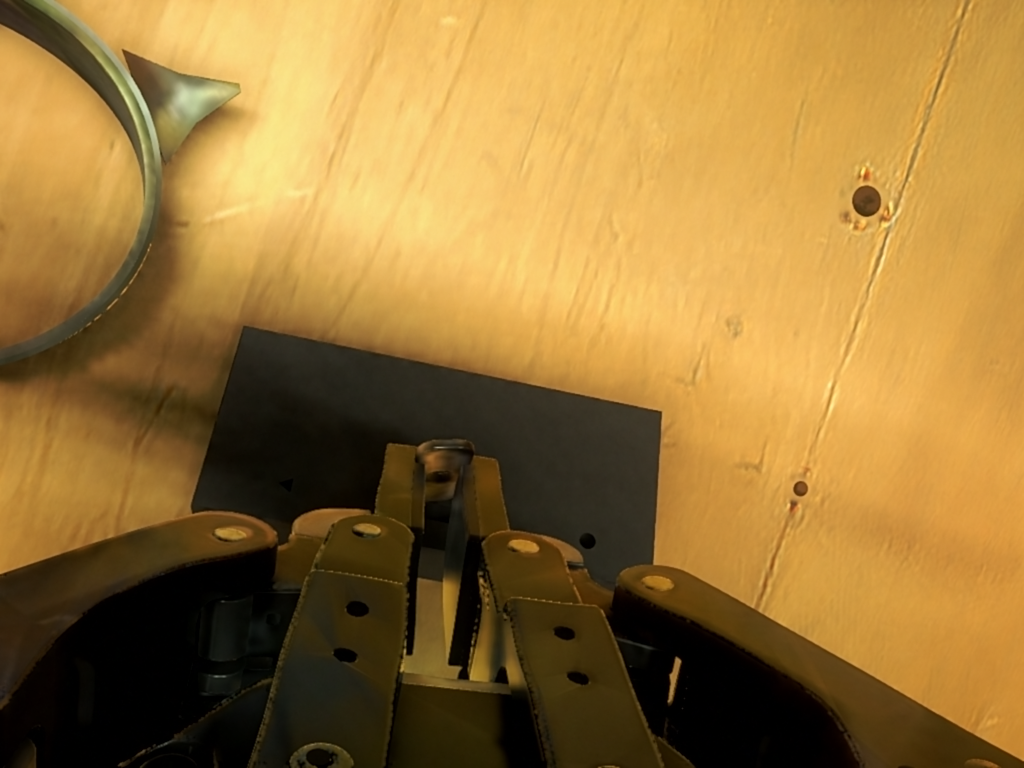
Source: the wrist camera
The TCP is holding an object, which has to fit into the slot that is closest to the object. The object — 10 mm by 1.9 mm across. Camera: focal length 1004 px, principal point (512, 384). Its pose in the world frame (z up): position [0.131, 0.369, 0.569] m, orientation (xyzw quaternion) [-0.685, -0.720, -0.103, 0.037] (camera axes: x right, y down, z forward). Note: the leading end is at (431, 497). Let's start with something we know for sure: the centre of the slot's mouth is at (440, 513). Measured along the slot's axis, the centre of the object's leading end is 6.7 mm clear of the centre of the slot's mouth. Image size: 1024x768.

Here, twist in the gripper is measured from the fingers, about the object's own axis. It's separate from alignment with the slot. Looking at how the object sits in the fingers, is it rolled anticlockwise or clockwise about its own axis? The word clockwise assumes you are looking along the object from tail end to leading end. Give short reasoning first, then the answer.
Across its leading end, its midline runs from (408, 498) to (452, 496)
Square in the fingers, that would run from (409, 494) to (452, 500)
So it's rolled about 10° anticlockwise
So: anticlockwise
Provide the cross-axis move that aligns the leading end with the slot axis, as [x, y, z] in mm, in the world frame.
[0.7, 2.6, 0.4]
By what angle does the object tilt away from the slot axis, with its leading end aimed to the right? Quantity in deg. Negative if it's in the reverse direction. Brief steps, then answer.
Leading end at (431, 497)
20 mm back along its center line: (444, 456)
If it were straight, that would be at (445, 457)
The difference has a component of 1.0 px to the left
At about 5.75 px/mm, that's 1.0 / 5.75 = 0.2 mm
Its tail end leans asin(0.2 / 20) = 1° that way, so its leading end points to the right
So: 1
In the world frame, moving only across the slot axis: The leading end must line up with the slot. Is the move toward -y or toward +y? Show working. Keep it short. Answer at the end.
Move to the right ≈ 2.7 mm, along [0.30, 0.94, 0.19]
Move away from the viewer ≈ 0.2 mm, along [-0.79, 0.35, -0.50]
y: 2.7 × 0.94 + 0.2 × 0.35 = 2.6 mm
So: +y
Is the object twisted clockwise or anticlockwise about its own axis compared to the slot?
anticlockwise
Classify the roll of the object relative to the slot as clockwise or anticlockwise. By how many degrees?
anticlockwise, 13°
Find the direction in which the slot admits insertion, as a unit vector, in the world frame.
[0.53, 0.00, -0.85]
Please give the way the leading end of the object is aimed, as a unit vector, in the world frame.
[0.53, 0.01, -0.85]
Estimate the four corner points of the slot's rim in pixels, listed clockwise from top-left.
(412, 499), (470, 510), (467, 526), (409, 515)
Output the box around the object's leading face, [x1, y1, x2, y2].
[408, 491, 453, 502]
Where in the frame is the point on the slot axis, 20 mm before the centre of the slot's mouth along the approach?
(454, 475)
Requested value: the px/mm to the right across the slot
5.1
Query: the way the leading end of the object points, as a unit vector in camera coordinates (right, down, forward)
[-0.19, 0.45, 0.87]
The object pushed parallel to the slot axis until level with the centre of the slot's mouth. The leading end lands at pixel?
(426, 509)
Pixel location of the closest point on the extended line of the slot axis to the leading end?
(444, 501)
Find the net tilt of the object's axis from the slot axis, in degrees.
0°
